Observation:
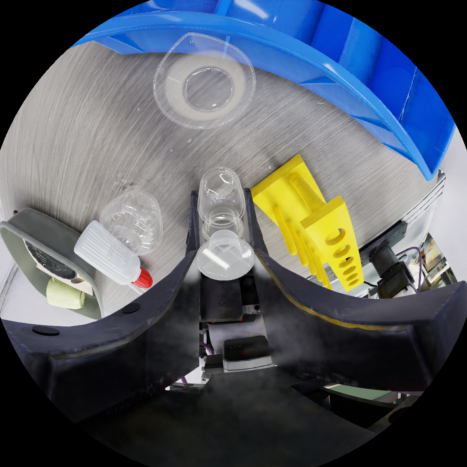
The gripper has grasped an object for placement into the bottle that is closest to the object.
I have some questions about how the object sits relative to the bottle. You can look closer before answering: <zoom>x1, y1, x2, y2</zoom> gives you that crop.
<zoom>180, 190, 280, 290</zoom>
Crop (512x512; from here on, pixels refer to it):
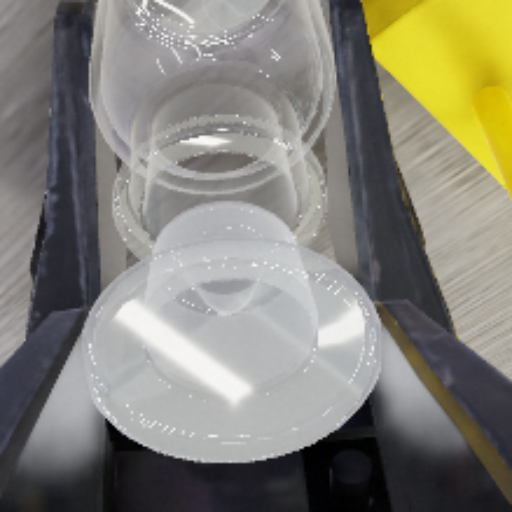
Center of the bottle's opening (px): (220, 213)
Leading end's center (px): (225, 261)
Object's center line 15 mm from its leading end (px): (230, 332)
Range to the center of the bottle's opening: 13.4 cm
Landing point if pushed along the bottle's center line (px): (221, 214)
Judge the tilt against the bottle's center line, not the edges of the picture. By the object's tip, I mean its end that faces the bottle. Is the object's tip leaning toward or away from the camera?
It's leaning away from the camera.
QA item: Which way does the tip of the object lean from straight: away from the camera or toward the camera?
The tip leans 9° away from the camera.
